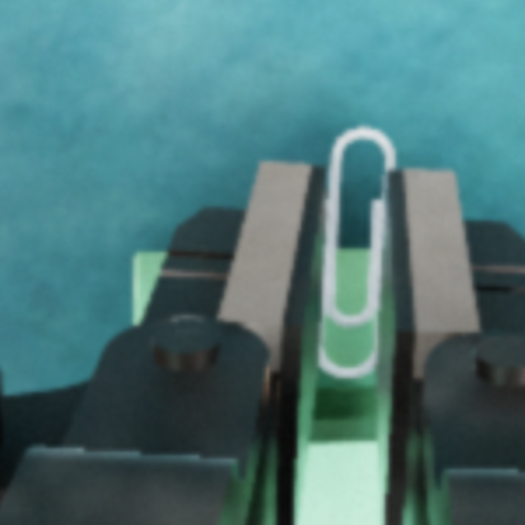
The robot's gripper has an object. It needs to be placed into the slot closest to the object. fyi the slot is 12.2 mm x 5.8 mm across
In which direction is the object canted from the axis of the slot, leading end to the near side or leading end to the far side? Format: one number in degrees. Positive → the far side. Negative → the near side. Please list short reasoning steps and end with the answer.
Leading end at (346, 377)
20 mm back along its center line: (356, 201)
If it were straight, that would be at (358, 201)
The difference has a component of 0.8 px to the near side
At about 4.2 px/mm, that's 0.8 / 4.2 = 0.2 mm
Its back end leans asin(0.2 / 20) = 1° that way, so its leading end points to the far side
Final answer: 1
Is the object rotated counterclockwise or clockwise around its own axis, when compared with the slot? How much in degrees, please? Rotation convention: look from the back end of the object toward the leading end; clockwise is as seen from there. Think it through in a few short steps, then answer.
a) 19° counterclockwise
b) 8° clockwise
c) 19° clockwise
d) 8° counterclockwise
Across its leading end, its midline runs from (318, 376) to (375, 378)
Matched to the slot, that would run from (318, 378) to (374, 376)
So it's rolled about 8° clockwise
Final answer: b
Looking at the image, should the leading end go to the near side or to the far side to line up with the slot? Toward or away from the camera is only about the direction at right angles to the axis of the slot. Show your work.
Leading end at (346, 377), slot at (349, 402)
Gap along the axis ≈ 0.6 mm
Pushed straight in, it lands at (346, 382)
Its miss has a component of 19.7 px to the far side
Scale that way ≈ 5.27 px/mm
Offset = 19.7 / 5.27 = 3.7 mm
Final answer: near side
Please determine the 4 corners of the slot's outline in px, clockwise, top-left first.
(287, 388), (403, 385), (412, 416), (292, 420)
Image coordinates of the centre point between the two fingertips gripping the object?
(351, 286)
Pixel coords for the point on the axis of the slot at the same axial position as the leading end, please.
(349, 397)
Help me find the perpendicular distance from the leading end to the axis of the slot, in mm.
3.8 mm
